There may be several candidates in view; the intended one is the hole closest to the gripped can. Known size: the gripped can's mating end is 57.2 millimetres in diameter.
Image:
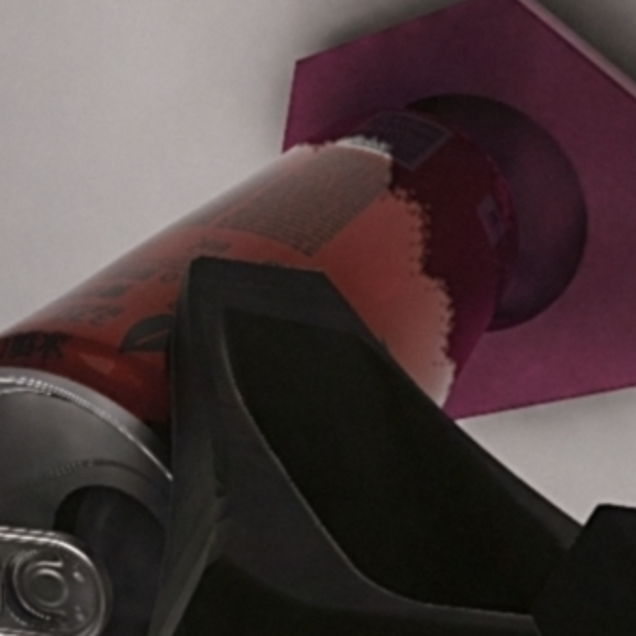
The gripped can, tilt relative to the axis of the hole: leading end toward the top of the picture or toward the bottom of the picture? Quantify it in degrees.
Up, 4 degrees
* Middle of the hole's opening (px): (461, 213)
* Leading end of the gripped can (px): (408, 214)
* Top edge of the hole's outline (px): (462, 93)
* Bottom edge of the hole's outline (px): (459, 331)
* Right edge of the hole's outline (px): (587, 226)
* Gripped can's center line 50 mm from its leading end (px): (336, 289)
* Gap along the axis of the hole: 4.1 mm
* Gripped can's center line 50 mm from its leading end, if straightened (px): (342, 272)
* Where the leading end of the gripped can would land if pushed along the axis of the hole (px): (412, 210)
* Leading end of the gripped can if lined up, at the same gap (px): (457, 217)
